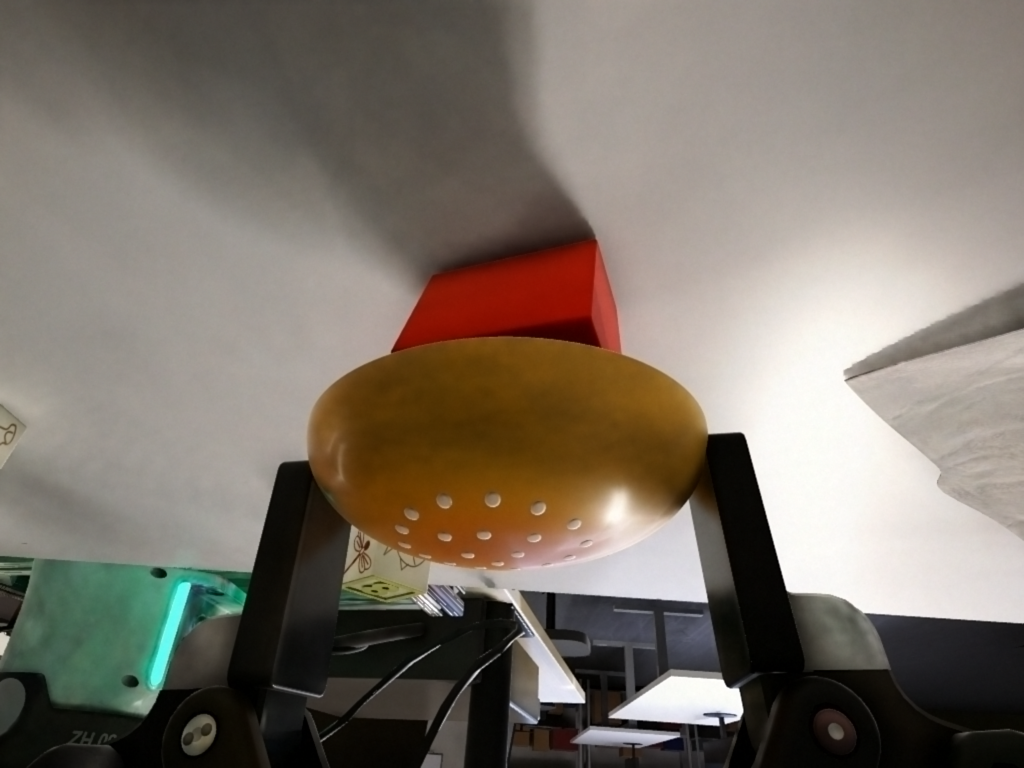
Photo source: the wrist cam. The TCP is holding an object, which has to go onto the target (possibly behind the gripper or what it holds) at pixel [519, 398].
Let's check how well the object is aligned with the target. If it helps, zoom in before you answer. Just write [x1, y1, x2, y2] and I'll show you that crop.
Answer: [300, 150, 860, 710]
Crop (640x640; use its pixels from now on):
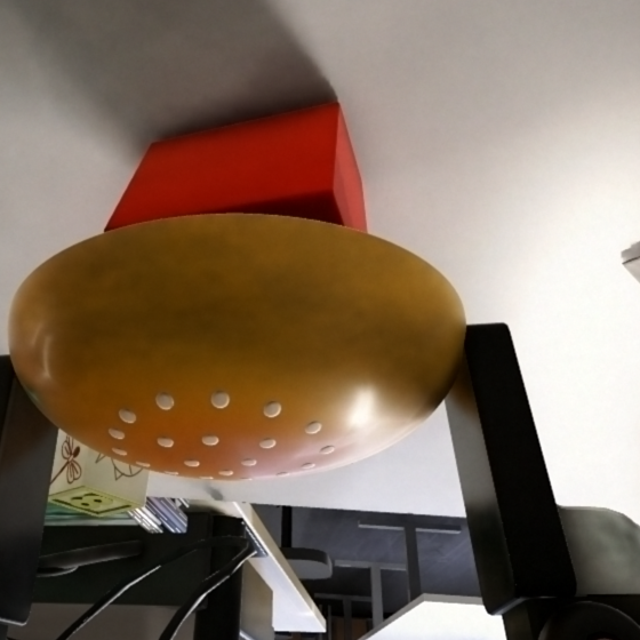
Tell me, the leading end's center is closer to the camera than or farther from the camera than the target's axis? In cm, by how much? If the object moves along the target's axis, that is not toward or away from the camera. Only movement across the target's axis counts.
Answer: Closer, 0.05 cm
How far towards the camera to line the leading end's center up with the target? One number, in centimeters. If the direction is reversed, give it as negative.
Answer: -0.05
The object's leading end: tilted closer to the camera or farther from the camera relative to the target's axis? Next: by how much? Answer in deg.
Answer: Closer, 2.6°
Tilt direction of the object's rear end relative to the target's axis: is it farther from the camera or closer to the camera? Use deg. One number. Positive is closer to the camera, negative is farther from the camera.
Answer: -2.6
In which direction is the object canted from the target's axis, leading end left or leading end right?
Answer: Left
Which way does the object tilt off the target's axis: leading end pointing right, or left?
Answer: Left
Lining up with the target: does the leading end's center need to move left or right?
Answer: Right
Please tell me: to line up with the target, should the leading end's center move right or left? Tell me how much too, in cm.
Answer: Right, 0.17 cm
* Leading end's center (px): (237, 344)
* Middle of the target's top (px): (251, 284)
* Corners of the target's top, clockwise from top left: (98, 232), (334, 190), (380, 327), (193, 348)
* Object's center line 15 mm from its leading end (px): (236, 431)
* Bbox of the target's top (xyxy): [98, 190, 380, 348]
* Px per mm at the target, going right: 5.5
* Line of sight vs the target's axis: 56.1°
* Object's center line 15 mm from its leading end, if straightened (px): (231, 429)
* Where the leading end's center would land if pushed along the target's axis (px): (242, 281)
